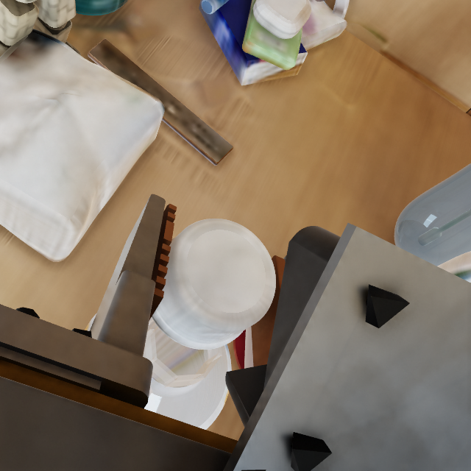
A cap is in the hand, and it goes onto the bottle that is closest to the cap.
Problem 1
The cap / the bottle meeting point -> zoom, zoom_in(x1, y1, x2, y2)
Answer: zoom_in(80, 230, 300, 450)
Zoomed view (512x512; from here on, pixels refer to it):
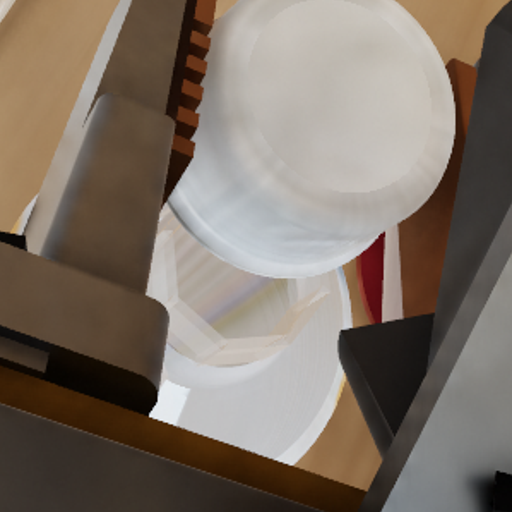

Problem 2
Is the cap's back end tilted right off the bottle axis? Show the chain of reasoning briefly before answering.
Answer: Leading end at (276, 142)
10 mm back along its center line: (313, 114)
If it were straight, that would be at (306, 113)
The difference has a component of 7.7 px right
At about 9.09 px/mm, that's 7.7 / 9.09 = 0.8 mm
Its back end leans asin(0.8 / 10) = 5° that way, so its leading end points left
=> yes

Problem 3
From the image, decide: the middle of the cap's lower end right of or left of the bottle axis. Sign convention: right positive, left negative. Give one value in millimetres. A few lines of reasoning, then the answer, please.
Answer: Leading end at (276, 142), bottle at (247, 261)
Gap along the axis ≈ 36.6 mm
Pushed straight on, it lands at (192, 226)
Its miss has a component of 57.3 px left
Scale that way ≈ 7.17 px/mm
Offset = 57.3 / 7.17 = 8.0 mm
=> -8.0

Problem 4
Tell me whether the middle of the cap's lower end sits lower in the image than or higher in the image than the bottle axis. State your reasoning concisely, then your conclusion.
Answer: Leading end at (276, 142), bottle at (247, 261)
Gap along the axis ≈ 36.6 mm
Pushed straight on, it lands at (192, 226)
Its miss has a component of 29.4 px up in the image
Scale that way ≈ 7.28 px/mm
Offset = 29.4 / 7.28 = 4.0 mm
=> higher

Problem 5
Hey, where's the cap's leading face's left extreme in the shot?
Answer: (145, 121)

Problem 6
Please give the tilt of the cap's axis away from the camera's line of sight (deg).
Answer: 29

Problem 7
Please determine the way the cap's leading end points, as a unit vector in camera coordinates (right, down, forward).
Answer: [-0.45, 0.38, 0.81]

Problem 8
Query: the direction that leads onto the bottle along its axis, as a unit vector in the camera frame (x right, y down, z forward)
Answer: [-0.37, 0.39, 0.84]

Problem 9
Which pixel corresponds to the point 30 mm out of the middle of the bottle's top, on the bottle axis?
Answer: (323, 201)
